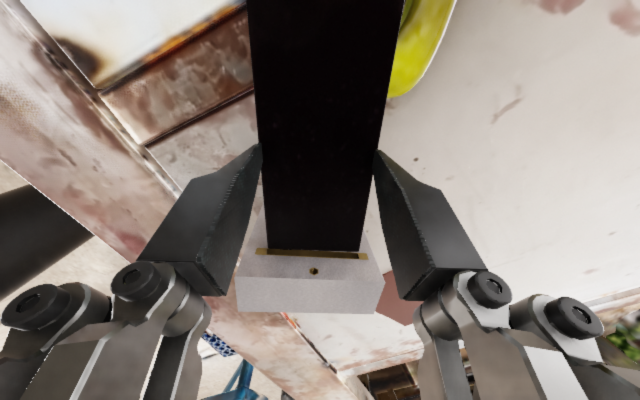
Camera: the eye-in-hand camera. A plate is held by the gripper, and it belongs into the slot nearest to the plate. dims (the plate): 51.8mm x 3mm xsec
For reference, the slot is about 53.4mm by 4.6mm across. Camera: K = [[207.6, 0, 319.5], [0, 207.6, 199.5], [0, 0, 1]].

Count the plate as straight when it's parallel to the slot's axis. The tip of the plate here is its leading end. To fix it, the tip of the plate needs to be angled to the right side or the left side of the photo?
It needs to be angled to the left side.
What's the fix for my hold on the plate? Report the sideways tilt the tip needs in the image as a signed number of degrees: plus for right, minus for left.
-4°
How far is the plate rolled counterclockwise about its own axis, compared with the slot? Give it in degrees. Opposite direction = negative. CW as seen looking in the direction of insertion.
-2
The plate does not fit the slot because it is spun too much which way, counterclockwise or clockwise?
clockwise
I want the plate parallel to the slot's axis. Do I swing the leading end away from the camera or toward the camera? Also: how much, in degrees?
1° toward
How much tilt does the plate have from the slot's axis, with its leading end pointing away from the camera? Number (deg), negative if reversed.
+1
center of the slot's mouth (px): x=313, y=253
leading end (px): x=313, y=248
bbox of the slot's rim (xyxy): [265, 248, 359, 258]
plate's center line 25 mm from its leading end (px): x=315, y=211
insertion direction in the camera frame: [-0.11, 0.88, 0.46]
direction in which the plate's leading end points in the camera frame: [-0.05, 0.88, 0.47]
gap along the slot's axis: 2.8 mm
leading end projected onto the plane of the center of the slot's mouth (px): x=313, y=252
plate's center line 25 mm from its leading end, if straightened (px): x=318, y=211
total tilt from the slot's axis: 4°
